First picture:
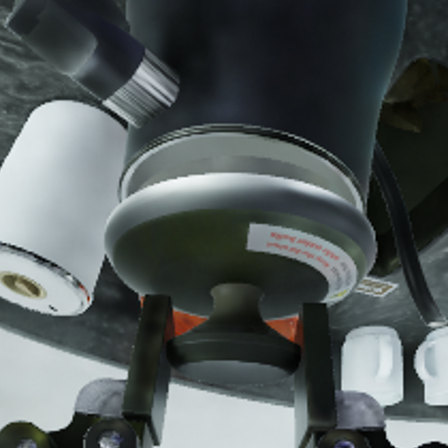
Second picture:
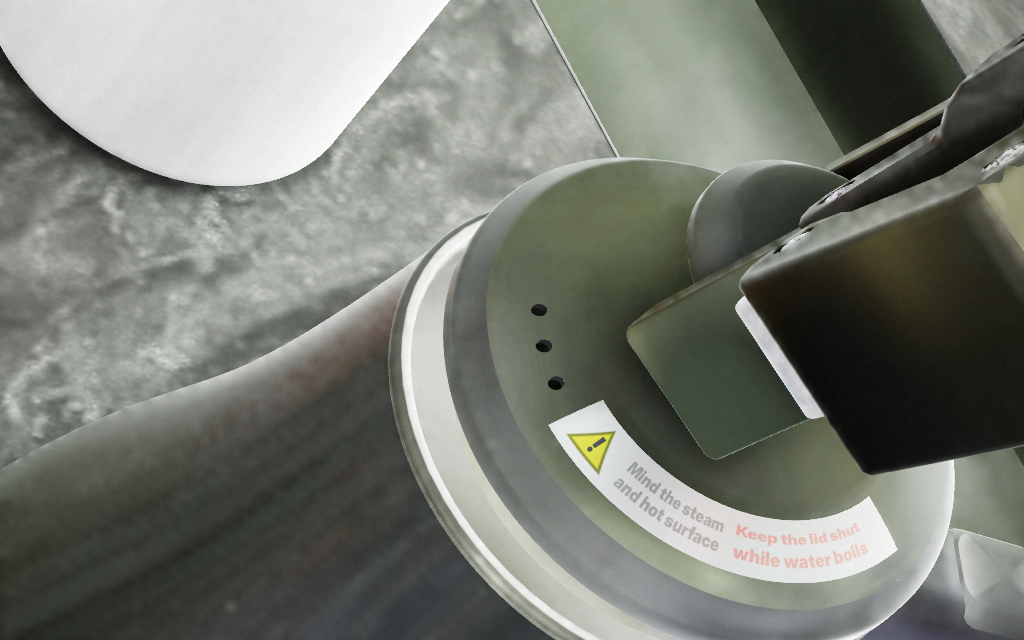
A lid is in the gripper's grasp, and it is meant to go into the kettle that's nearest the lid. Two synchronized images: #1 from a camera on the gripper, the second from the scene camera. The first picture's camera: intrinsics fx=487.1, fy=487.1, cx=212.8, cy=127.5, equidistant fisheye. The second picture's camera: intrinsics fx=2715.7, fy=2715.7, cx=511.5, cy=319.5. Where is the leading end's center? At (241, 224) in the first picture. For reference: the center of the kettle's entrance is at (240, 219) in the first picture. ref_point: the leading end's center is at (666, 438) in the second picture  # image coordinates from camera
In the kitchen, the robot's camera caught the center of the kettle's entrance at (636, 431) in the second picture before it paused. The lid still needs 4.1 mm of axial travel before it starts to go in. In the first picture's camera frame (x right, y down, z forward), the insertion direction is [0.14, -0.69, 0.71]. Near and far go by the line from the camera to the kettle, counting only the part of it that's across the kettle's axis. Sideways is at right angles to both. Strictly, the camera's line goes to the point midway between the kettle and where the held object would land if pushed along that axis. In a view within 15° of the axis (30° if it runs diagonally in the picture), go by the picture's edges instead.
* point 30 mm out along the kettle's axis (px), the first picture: (228, 303)
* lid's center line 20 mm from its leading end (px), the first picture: (238, 282)
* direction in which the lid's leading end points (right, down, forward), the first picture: [0.07, -0.74, 0.67]
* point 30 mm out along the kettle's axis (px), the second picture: (752, 326)
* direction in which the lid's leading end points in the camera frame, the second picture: [-0.42, 0.54, 0.73]
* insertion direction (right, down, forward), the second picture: [-0.51, 0.52, 0.69]
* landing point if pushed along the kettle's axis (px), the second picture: (651, 452)
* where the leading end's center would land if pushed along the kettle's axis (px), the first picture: (242, 213)
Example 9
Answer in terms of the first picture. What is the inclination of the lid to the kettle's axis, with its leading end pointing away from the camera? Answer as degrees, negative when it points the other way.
-4
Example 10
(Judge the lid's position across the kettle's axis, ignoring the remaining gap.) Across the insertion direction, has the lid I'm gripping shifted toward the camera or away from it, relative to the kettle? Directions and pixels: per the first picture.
It has shifted toward the camera.
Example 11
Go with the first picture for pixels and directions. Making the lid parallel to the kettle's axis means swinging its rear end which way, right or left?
left
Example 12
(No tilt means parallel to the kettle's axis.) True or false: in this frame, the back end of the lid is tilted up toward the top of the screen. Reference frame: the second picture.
True
